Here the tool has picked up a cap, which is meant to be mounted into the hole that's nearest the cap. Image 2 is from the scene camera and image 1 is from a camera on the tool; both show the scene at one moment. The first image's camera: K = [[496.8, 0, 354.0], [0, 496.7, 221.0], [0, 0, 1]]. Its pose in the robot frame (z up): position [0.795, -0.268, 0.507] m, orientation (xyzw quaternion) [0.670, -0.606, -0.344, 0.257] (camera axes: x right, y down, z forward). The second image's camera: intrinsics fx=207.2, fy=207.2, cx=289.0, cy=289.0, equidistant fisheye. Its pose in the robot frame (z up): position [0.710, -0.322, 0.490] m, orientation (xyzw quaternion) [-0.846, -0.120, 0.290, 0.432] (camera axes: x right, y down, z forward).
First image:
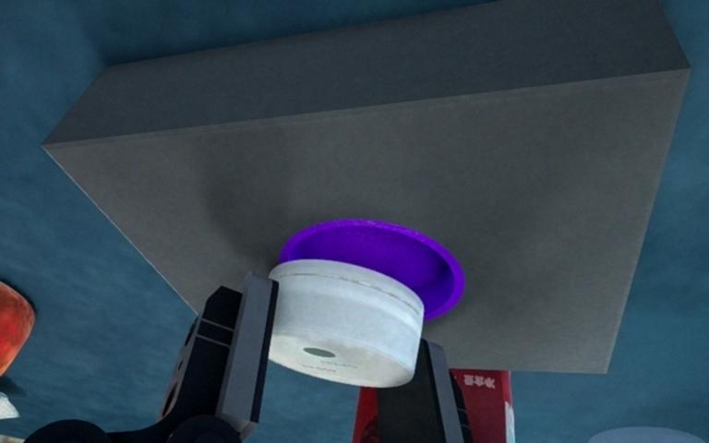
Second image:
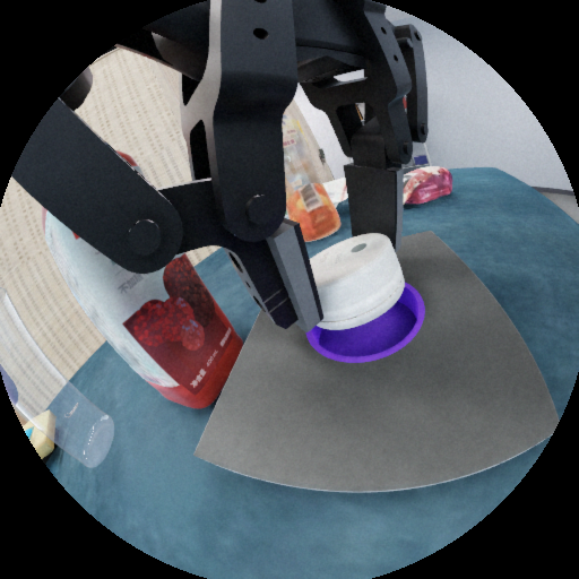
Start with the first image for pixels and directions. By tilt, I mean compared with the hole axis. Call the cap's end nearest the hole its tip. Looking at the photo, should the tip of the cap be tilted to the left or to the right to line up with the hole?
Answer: To the left.
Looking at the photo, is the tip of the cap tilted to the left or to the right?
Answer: To the right.
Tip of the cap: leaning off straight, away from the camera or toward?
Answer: Toward
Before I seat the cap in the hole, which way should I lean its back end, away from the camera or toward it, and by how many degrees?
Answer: Toward the camera, by 9.8 degrees.
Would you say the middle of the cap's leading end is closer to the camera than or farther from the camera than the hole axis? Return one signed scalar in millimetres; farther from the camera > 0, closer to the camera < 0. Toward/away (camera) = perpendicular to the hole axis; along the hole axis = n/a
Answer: 3.8
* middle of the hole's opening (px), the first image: [369, 279]
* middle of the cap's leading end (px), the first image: [345, 295]
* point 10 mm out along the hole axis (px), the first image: [364, 313]
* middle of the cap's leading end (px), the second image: [356, 295]
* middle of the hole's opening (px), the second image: [363, 311]
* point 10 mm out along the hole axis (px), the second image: [357, 290]
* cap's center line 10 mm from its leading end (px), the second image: [346, 273]
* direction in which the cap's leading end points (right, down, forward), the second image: [0.49, 0.81, 0.32]
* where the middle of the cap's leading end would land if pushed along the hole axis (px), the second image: [357, 302]
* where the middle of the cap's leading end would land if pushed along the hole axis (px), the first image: [348, 283]
